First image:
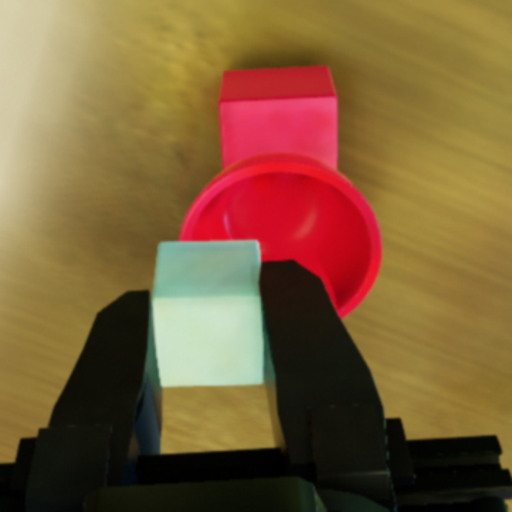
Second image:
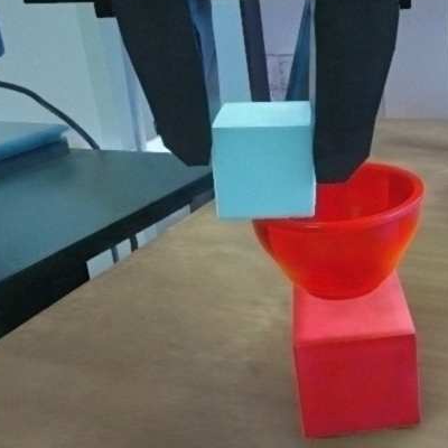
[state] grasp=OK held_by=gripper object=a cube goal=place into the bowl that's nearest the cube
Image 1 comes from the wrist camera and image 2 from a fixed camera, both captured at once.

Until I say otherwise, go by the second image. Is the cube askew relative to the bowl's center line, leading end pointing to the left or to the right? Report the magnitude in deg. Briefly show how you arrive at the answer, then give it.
Leading end at (270, 201)
20 mm back along its center line: (265, 125)
If it were straight, that would be at (260, 125)
The difference has a component of 4.7 px to the right
At about 4.15 px/mm, that's 4.7 / 4.15 = 1.1 mm
Its rear end leans asin(1.1 / 20) = 3° that way, so its leading end points to the left
So: Left, 3°

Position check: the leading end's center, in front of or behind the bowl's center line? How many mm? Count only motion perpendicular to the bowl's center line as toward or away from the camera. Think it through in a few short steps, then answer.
The second image: leading end at (270, 201), bowl at (334, 190)
The first image: leading end at (209, 282), bowl at (279, 255)
Let g be the gap along the axis, d the offset away from the second image's camera, and s the offset to the right in the second image
s ≈ -16.8 mm
In the second image it looks -1.4 mm out along the axis: 0.94 g + 0.35 d + 0.02 s = -1.4
In the first image it looks 5.7 mm out along the axis: 0.51 g - 0.86 d - 0.02 s = 5.7
Solving: g = 1.0 mm, d = -5.7 mm
So: In front, 5.7 mm
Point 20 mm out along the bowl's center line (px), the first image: (281, 304)
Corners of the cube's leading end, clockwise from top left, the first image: (158, 239), (258, 237), (258, 322), (163, 324)
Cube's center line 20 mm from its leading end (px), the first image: (209, 334)
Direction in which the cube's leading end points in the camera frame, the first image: [-0.01, -0.46, 0.89]
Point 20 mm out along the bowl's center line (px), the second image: (327, 116)
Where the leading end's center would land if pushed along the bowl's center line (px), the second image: (270, 204)
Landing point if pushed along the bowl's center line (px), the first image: (210, 280)
